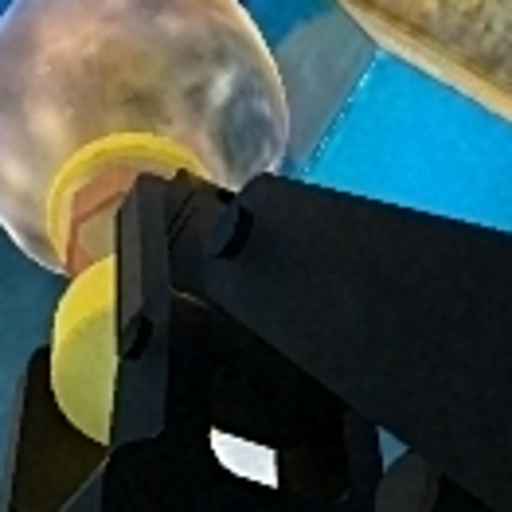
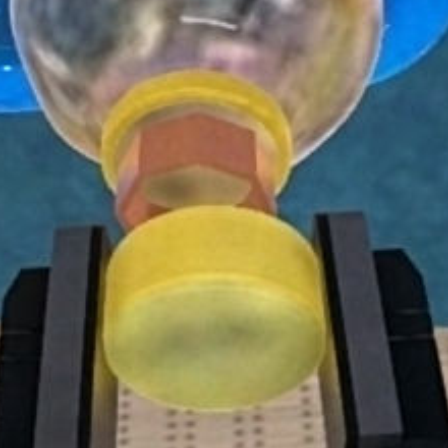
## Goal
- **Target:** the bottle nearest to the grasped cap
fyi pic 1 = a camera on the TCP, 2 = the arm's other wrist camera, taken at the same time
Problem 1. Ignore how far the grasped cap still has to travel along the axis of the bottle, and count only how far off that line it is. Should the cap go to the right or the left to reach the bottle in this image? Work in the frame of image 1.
The left
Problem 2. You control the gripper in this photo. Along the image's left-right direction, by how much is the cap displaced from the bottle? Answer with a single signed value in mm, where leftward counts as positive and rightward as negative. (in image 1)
-1.7 mm
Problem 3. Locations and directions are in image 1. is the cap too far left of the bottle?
no
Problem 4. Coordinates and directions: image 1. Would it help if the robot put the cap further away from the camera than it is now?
No
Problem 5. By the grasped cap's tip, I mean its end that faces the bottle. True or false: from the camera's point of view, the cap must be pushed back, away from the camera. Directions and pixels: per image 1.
False
